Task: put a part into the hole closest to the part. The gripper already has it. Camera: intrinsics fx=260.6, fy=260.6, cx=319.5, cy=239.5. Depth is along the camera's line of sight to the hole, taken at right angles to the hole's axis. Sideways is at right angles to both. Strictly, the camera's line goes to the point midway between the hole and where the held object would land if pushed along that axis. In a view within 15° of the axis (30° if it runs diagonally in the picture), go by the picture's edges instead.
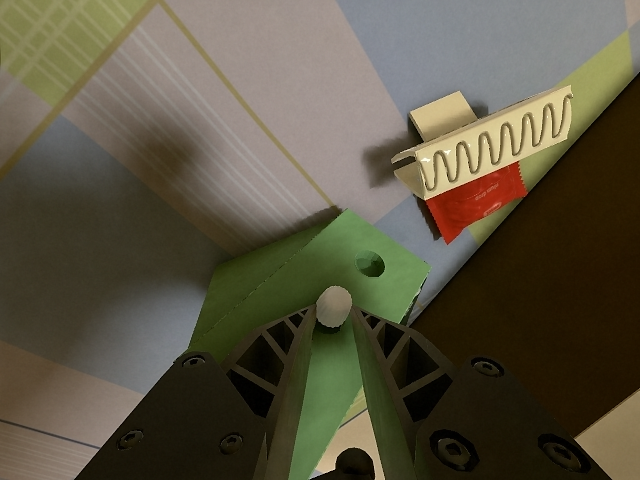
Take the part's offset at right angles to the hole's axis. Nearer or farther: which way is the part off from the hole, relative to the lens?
Farther
